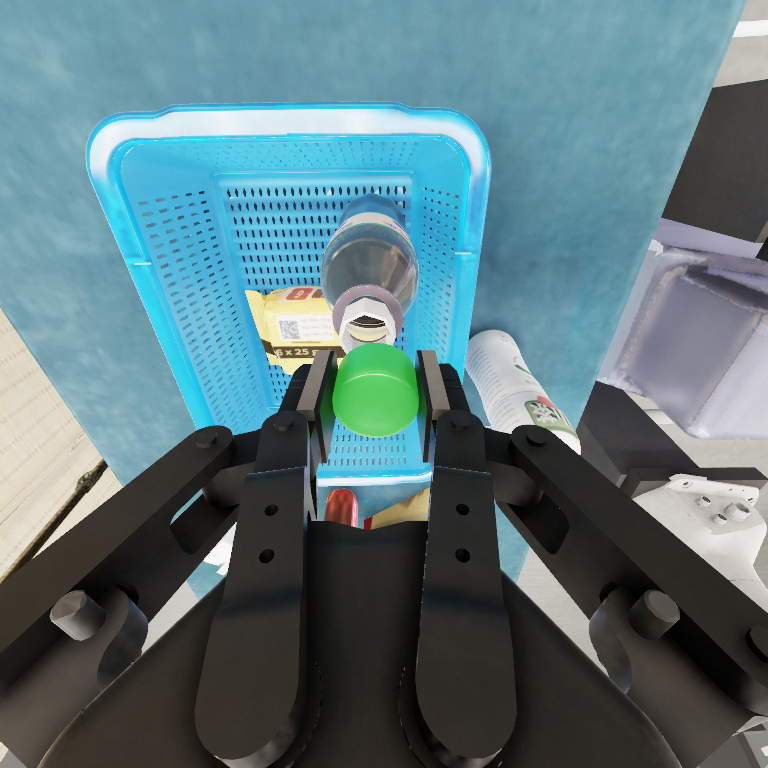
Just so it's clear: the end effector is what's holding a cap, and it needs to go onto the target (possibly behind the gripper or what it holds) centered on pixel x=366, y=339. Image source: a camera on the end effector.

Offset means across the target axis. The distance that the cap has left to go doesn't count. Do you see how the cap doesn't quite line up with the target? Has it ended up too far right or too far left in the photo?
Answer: It's ended up too far right.
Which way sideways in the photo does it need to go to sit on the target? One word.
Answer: left
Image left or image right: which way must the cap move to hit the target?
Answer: Image left
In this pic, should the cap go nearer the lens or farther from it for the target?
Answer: Nearer
